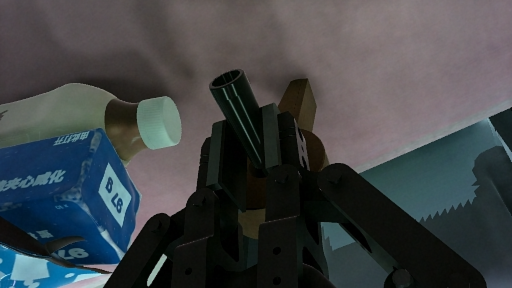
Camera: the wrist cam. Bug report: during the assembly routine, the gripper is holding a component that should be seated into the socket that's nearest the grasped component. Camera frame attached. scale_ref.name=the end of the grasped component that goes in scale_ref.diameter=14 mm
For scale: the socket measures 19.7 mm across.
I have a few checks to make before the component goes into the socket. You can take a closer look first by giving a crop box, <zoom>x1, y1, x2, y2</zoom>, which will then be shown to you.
<zoom>140, 78, 350, 288</zoom>
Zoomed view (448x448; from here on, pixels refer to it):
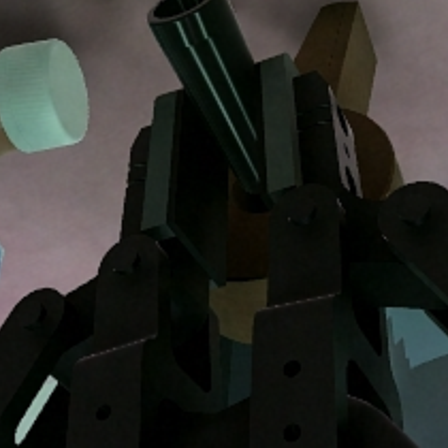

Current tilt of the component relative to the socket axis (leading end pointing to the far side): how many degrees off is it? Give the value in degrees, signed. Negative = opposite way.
-6

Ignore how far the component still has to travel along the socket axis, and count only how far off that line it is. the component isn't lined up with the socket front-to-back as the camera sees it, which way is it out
forward, toward the camera

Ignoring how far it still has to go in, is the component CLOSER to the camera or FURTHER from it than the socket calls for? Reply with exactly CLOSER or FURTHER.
CLOSER

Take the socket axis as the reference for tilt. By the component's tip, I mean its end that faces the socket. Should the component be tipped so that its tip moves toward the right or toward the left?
Its tip should move toward the left.

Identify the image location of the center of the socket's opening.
(270, 183)

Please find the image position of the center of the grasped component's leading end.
(268, 175)

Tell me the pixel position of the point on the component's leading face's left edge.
(241, 188)

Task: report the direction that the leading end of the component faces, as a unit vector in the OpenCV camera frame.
[0.39, 0.79, 0.48]

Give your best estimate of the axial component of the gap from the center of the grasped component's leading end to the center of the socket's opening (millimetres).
12.7 mm

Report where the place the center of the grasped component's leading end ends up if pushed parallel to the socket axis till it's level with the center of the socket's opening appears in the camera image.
(286, 216)

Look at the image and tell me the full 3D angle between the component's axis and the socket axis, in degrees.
6 degrees
